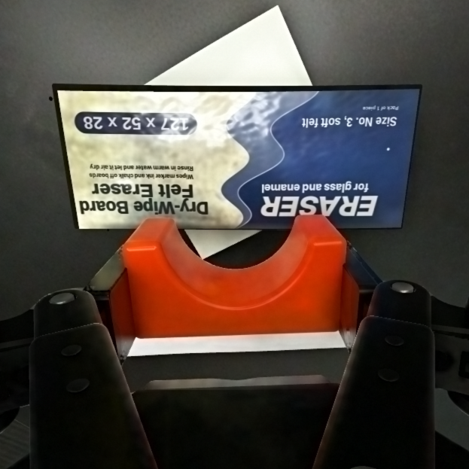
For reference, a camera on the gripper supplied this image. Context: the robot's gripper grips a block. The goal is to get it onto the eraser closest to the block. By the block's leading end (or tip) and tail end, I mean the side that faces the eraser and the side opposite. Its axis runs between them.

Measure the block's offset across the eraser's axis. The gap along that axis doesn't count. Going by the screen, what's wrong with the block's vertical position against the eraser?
It's low
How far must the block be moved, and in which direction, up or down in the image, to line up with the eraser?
30.0 mm up
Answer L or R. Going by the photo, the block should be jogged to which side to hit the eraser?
R
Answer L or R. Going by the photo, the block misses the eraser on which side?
L
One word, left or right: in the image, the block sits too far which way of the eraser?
left
